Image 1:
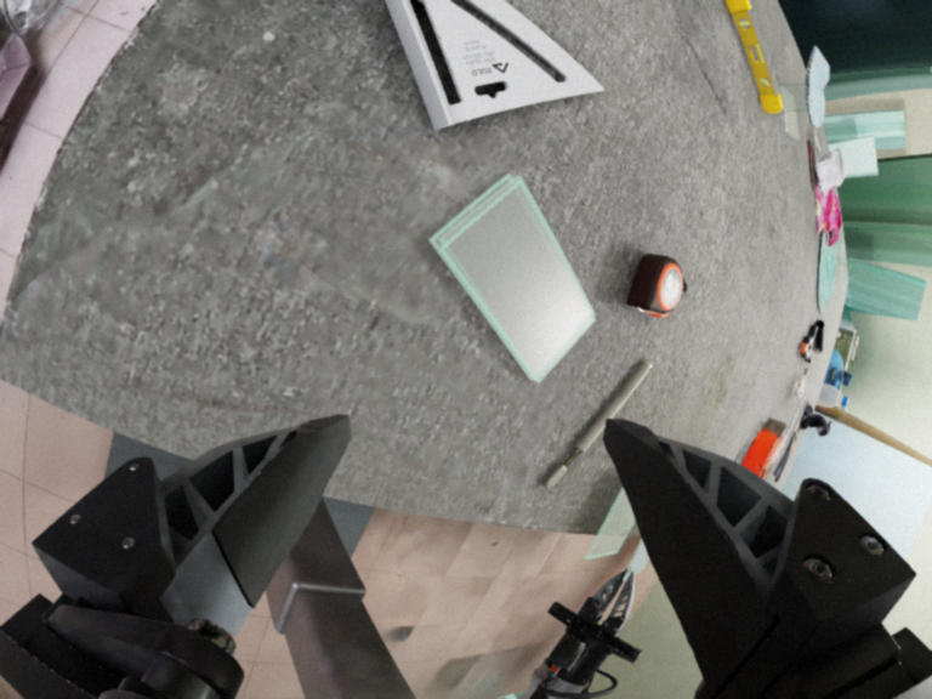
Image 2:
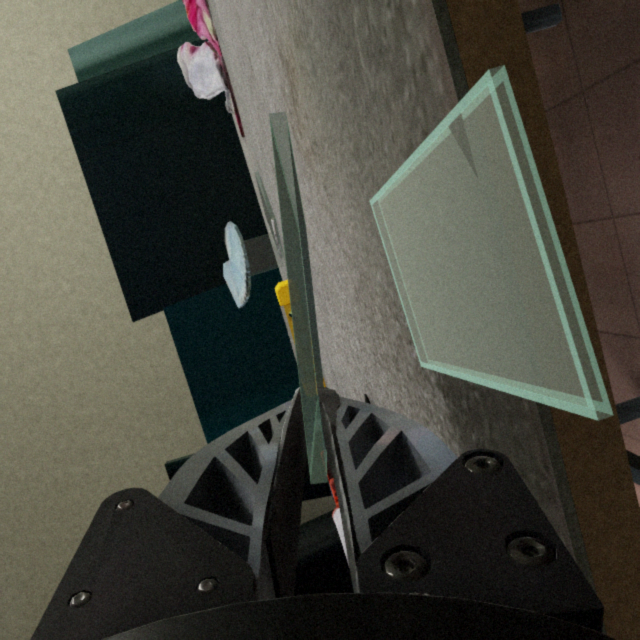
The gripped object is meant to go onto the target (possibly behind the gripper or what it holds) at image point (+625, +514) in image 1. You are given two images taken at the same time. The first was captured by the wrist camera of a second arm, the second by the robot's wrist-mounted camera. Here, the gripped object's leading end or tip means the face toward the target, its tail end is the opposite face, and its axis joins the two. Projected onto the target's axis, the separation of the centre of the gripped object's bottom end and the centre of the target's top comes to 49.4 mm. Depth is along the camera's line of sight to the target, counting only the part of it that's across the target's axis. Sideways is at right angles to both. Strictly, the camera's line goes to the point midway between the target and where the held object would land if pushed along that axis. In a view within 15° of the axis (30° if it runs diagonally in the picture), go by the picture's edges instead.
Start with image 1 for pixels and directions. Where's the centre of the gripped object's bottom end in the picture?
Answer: (653, 526)
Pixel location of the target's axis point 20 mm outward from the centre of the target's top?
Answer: (635, 520)
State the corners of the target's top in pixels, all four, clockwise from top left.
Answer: (635, 465), (661, 469), (616, 554), (585, 559)
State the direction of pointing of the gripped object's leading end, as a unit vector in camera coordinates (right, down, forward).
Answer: [-0.68, -0.21, 0.70]
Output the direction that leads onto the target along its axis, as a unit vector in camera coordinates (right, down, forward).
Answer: [-0.51, -0.25, 0.82]
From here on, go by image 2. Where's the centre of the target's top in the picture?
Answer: (442, 271)
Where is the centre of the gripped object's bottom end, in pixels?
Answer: (312, 309)
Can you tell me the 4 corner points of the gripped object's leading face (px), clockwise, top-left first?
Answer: (285, 111), (306, 226), (325, 400), (327, 488)
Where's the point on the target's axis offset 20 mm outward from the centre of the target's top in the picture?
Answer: (391, 287)
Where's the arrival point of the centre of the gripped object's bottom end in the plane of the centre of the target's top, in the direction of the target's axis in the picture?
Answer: (436, 270)
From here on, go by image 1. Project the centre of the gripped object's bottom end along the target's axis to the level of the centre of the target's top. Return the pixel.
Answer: (628, 510)
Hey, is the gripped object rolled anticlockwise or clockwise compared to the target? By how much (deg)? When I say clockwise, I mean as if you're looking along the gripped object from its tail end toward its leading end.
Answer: 2 degrees anticlockwise
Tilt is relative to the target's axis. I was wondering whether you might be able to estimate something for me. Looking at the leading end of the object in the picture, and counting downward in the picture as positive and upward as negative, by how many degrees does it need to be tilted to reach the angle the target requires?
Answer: -9°
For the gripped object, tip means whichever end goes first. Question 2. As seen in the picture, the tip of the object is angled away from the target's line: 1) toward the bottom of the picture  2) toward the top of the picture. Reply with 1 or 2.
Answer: 1
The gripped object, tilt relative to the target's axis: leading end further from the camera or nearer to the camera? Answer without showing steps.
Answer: Nearer
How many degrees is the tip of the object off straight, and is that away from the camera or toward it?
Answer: 9°, toward the camera
